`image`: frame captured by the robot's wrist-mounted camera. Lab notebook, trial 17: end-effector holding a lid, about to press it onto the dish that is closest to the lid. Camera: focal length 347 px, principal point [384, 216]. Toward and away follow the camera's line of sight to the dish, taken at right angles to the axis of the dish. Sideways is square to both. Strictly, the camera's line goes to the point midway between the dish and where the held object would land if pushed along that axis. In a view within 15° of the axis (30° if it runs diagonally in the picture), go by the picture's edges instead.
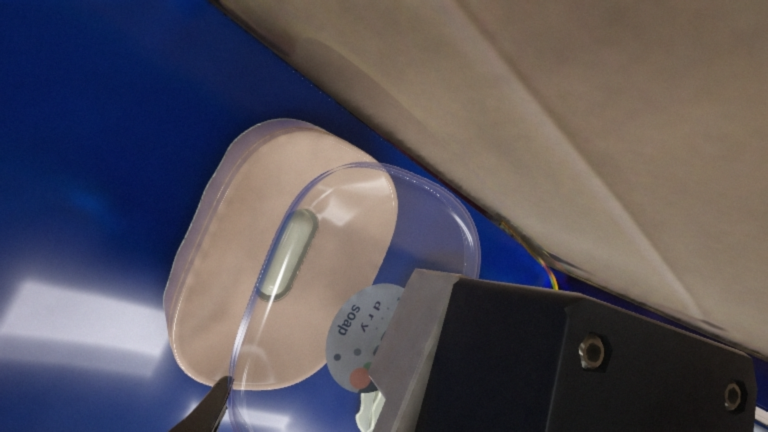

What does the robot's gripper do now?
Swing the lid's back end 3 degrees to the right and 23 degrees further from the camera, pivoting on its leading end. Shift the lid 8.8 mm to the left and 22.2 mm nearer to the camera. Then guide it straight on.
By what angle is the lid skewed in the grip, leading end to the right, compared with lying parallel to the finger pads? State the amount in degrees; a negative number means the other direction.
0
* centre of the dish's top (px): [298, 270]
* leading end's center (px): [358, 310]
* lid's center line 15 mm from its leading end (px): [365, 319]
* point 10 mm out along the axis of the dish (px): [305, 279]
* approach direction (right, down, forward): [-0.51, -0.27, 0.82]
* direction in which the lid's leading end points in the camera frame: [-0.26, 0.01, 0.97]
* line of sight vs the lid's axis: 18 degrees
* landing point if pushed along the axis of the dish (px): [336, 286]
